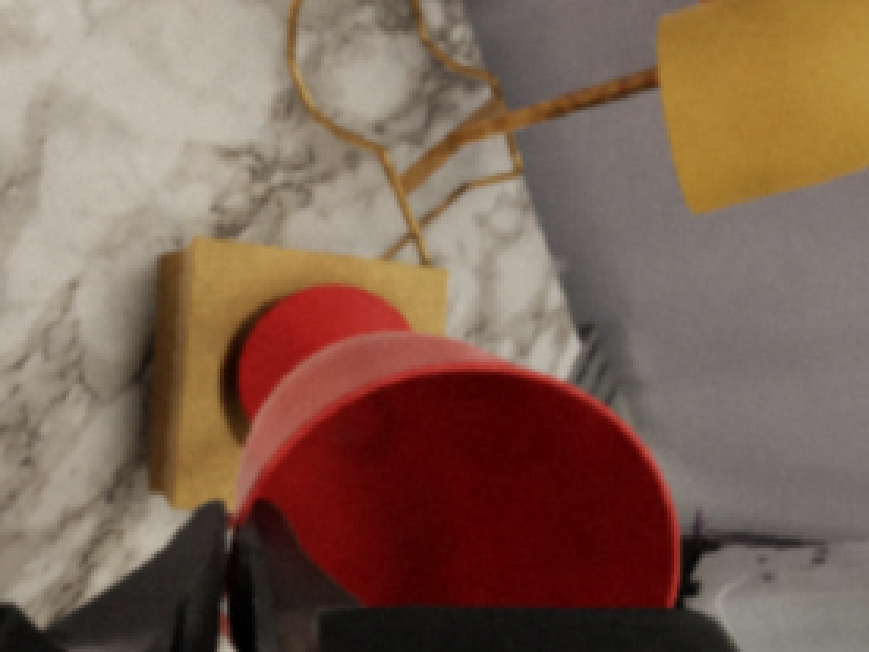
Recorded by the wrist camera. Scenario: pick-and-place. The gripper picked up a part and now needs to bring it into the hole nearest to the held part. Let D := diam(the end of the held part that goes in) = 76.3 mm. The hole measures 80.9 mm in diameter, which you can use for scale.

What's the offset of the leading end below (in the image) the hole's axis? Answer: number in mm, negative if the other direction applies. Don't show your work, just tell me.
-4.1
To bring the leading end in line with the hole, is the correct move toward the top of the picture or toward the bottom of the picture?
Down
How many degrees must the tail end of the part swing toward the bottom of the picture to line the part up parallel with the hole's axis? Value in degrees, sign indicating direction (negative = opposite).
-13
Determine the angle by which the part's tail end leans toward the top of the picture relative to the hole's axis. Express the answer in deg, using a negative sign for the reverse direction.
-13
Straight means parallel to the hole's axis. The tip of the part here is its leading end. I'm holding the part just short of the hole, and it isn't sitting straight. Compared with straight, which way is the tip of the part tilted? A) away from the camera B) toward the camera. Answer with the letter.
A
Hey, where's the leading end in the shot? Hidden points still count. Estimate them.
(330, 377)
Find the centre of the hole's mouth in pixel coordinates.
(312, 385)
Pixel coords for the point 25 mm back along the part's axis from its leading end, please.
(339, 392)
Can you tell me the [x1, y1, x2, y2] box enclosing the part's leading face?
[238, 284, 422, 464]
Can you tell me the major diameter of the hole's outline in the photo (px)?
190 px
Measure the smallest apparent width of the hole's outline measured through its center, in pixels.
180 px
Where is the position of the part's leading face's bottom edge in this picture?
(322, 464)
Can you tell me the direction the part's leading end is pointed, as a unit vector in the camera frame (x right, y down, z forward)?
[-0.03, -0.23, 0.97]
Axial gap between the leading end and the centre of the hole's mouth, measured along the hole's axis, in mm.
Hard to tell at this size: probably 0 to 20 mm. A closer look would settle it.
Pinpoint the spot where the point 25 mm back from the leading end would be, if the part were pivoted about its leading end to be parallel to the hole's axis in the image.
(353, 377)
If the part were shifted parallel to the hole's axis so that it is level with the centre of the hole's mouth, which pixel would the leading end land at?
(321, 376)
